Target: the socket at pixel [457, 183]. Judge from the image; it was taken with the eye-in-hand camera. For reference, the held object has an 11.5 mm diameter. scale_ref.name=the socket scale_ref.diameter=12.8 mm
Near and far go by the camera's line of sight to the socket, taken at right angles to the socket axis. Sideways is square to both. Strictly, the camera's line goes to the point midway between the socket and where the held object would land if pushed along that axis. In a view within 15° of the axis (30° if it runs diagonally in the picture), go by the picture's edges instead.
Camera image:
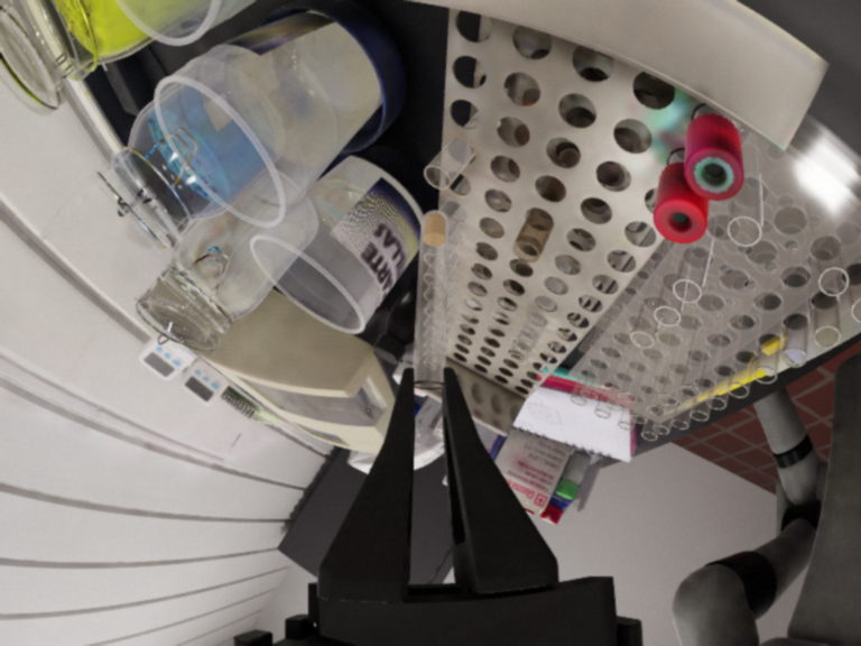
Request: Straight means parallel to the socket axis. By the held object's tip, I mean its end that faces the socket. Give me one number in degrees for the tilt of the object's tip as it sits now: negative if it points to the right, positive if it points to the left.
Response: +27°

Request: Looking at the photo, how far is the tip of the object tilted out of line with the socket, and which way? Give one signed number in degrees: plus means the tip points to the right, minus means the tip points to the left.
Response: -27°

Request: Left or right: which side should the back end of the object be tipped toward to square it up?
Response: Left

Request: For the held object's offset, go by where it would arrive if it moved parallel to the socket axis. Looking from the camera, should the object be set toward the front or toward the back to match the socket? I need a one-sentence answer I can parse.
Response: It should be set toward the front.
